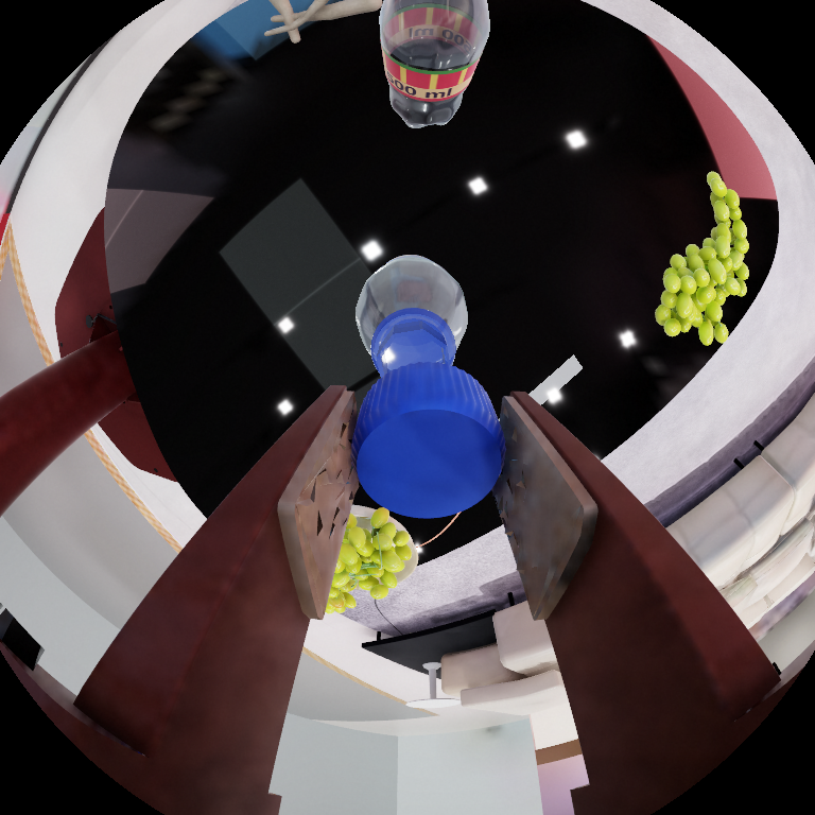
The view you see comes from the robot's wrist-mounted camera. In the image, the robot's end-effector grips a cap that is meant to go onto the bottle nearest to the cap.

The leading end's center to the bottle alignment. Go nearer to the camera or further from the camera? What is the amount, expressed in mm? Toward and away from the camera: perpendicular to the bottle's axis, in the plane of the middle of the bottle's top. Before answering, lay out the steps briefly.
Leading end at (426, 424), bottle at (414, 365)
Gap along the axis ≈ 37.2 mm
Pushed straight on, it lands at (421, 365)
Its miss has a component of 0.5 px further from the camera
Scale that way ≈ 2.85 px/mm
Offset = 0.5 / 2.85 = 0.2 mm
=> 0.2 mm nearer
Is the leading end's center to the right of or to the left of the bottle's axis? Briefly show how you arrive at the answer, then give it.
Leading end at (426, 424), bottle at (414, 365)
Gap along the axis ≈ 37.2 mm
Pushed straight on, it lands at (421, 365)
Its miss has a component of 7.0 px to the right
Scale that way ≈ 3.06 px/mm
Offset = 7.0 / 3.06 = 2.3 mm
=> Right
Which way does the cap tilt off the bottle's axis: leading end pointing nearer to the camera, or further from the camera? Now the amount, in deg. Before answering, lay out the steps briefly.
Leading end at (426, 424)
10 mm back along its center line: (428, 451)
If it were straight, that would be at (429, 449)
The difference has a component of 1.9 px further from the camera
At about 4.07 px/mm, that's 1.9 / 4.07 = 0.5 mm
Its tail end leans asin(0.5 / 10) = 3° that way, so its leading end points nearer to the camera
=> 3° nearer
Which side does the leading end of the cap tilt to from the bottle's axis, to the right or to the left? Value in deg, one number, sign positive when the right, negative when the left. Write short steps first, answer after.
Leading end at (426, 424)
10 mm back along its center line: (428, 451)
If it were straight, that would be at (429, 449)
The difference has a component of 0.8 px to the left
At about 5.02 px/mm, that's 0.8 / 5.02 = 0.2 mm
Its tail end leans asin(0.2 / 10) = 1° that way, so its leading end points to the right
=> 1
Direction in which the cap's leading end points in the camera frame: [0.01, -0.51, 0.86]
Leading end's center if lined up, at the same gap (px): (416, 423)
